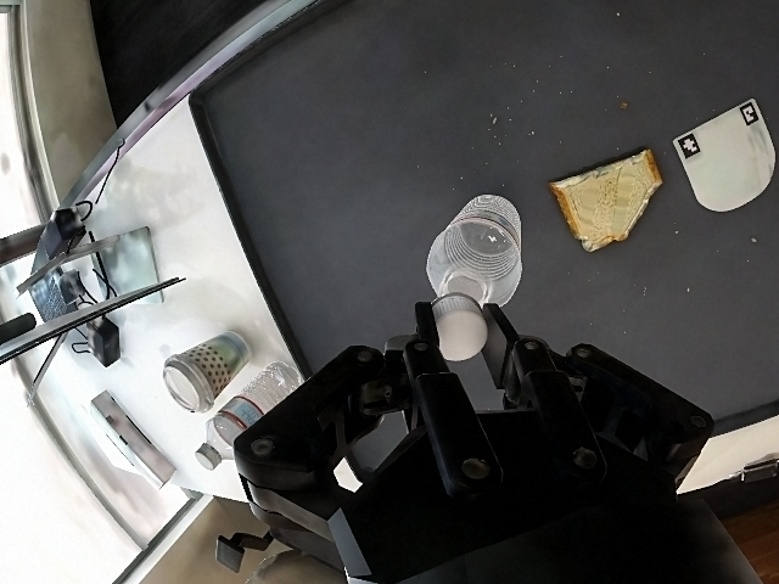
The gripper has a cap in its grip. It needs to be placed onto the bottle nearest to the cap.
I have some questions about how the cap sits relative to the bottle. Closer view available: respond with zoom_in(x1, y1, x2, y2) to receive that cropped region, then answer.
zoom_in(400, 220, 530, 350)
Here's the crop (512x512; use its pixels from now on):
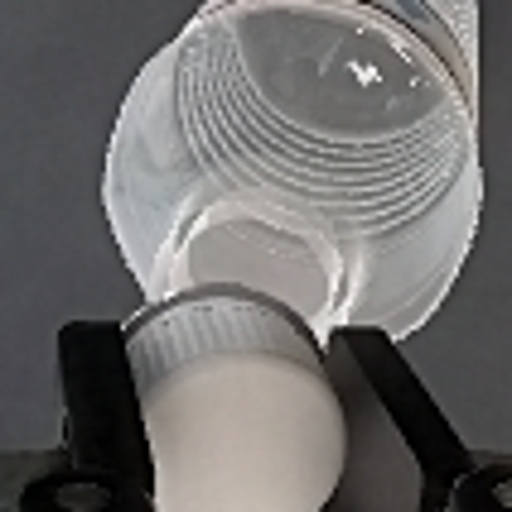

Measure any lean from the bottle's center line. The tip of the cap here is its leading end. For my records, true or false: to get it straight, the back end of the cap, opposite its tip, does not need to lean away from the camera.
False

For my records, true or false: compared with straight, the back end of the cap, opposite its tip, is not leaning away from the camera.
True

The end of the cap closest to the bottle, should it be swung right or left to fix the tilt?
It should be swung right.

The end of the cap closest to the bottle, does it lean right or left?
It leans left.
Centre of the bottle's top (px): (249, 296)
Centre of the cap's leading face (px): (210, 389)
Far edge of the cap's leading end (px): (173, 487)
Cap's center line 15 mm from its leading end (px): (232, 451)
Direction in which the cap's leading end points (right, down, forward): [0.00, -0.38, 0.92]
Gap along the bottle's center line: 28.8 mm
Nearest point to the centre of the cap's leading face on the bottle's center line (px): (212, 388)
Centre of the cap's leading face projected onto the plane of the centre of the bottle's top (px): (247, 297)
